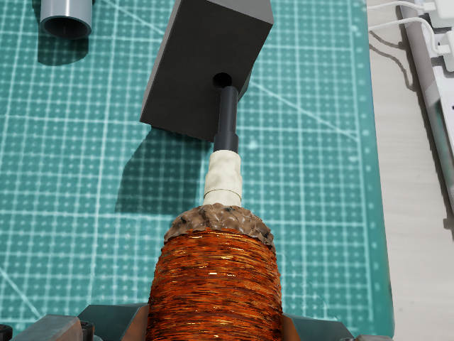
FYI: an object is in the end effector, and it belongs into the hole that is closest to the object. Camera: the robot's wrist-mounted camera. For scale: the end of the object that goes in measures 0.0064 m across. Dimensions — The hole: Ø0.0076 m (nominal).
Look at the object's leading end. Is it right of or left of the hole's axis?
Right
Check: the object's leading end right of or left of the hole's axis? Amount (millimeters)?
Right, 2.7 mm
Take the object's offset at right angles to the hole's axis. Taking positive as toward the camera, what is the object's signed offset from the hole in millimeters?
-2.7 mm
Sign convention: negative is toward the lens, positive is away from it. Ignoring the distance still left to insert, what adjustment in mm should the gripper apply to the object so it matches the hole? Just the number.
-2.7
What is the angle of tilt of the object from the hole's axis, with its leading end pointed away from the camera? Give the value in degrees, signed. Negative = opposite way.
-13
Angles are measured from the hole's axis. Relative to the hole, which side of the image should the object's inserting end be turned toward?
Left
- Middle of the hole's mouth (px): (222, 81)
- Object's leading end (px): (229, 90)
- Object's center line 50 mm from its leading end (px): (222, 204)
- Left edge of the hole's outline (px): (212, 81)
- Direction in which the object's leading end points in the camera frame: [0.05, -0.83, 0.56]
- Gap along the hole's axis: 2.4 mm
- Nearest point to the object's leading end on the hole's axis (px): (222, 84)
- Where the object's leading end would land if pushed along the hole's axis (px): (229, 87)
